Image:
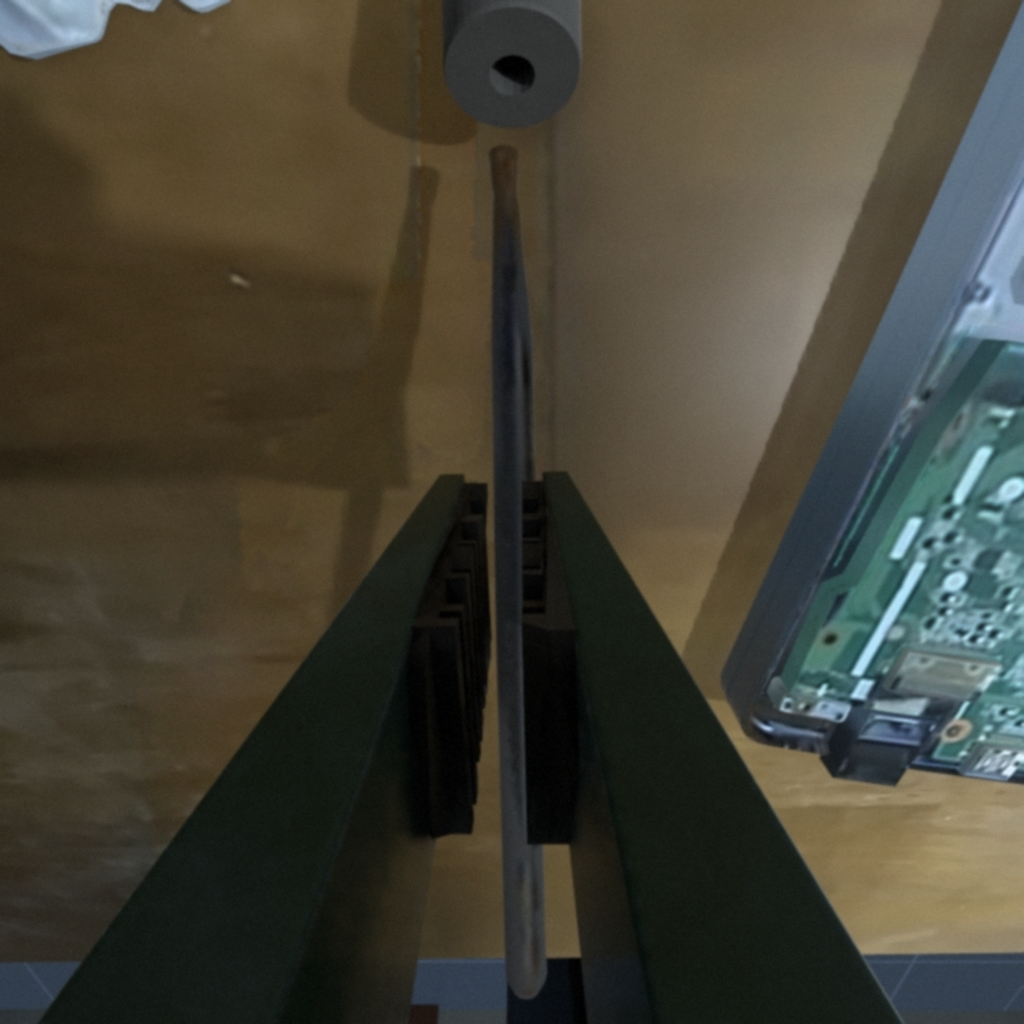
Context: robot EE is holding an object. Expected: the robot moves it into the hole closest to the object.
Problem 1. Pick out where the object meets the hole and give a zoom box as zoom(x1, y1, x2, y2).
zoom(340, 0, 740, 400)
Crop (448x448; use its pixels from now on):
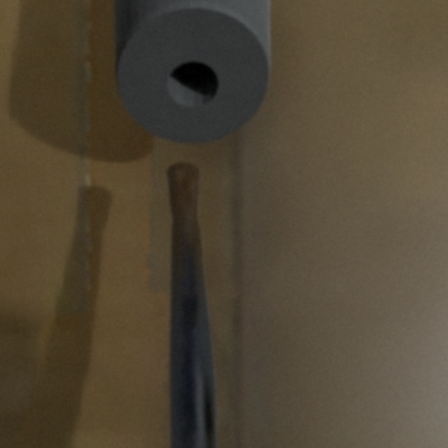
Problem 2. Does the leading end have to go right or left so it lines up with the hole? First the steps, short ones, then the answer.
Leading end at (182, 174), hole at (193, 85)
Gap along the axis ≈ 6.4 mm
Pushed straight in, it lands at (182, 131)
Its miss has a component of 11.7 px left
Scale that way ≈ 7.01 px/mm
Offset = 11.7 / 7.01 = 1.7 mm
So: right
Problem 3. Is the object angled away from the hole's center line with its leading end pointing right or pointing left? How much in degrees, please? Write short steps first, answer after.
Leading end at (182, 174)
30 mm back along its center line: (188, 376)
If it were straight, that would be at (186, 375)
The difference has a component of 2.1 px right
At about 6.62 px/mm, that's 2.1 / 6.62 = 0.3 mm
Its rear end leans asin(0.3 / 30) = 1° that way, so its leading end points left
So: left, 1°
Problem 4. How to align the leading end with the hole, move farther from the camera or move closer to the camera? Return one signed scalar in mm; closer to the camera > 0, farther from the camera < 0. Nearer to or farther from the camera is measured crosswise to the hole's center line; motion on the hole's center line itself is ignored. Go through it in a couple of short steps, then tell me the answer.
Leading end at (182, 174), hole at (193, 85)
Gap along the axis ≈ 6.4 mm
Pushed straight in, it lands at (182, 131)
Its miss has a component of 46.2 px farther from the camera
Scale that way ≈ 5.9 px/mm
Offset = 46.2 / 5.9 = 7.8 mm
So: 7.8
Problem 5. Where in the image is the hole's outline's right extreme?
(219, 84)
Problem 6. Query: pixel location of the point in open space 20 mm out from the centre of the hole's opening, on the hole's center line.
(195, 234)
